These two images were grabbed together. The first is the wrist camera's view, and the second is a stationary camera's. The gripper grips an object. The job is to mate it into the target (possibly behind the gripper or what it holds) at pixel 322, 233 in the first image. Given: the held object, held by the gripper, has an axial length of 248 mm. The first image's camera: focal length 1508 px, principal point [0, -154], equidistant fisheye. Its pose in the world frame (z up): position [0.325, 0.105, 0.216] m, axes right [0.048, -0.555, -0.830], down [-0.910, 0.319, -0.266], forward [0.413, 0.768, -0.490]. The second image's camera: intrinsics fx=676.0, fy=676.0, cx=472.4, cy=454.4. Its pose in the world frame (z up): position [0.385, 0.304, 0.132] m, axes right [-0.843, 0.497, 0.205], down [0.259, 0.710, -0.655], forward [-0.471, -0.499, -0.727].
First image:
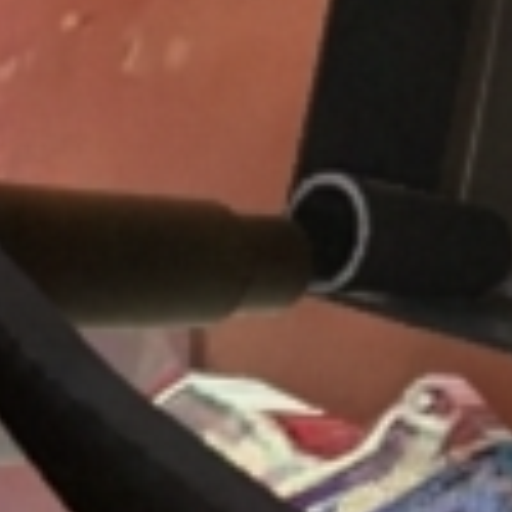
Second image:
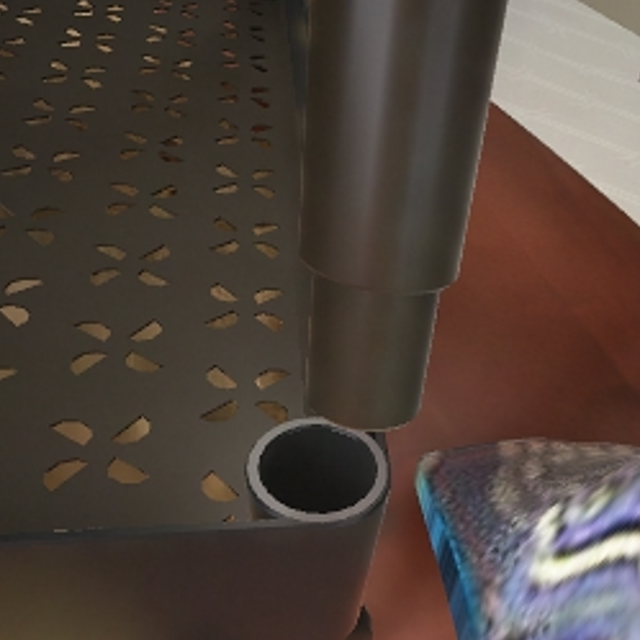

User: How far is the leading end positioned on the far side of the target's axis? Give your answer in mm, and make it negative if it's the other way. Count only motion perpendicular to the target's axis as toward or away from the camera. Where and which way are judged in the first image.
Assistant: -1.3
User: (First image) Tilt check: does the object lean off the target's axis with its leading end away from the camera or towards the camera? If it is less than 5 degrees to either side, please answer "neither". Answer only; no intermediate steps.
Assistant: away
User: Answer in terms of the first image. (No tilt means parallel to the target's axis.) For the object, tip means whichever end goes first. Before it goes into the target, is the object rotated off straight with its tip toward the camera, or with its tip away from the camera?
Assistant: It's rotated with its tip away from the camera.
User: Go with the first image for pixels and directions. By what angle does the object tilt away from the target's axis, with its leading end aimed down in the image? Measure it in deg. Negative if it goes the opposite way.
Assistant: -4
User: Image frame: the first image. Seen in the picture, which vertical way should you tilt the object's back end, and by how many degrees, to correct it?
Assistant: Up, 4°
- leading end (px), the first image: [274, 263]
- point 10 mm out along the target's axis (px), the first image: [271, 226]
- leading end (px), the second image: [363, 403]
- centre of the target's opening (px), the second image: [319, 466]
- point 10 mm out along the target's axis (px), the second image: [322, 411]
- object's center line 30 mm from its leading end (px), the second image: [394, 133]
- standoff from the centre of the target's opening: 9.6 mm
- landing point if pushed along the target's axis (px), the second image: [356, 455]
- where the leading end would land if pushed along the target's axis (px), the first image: [323, 269]
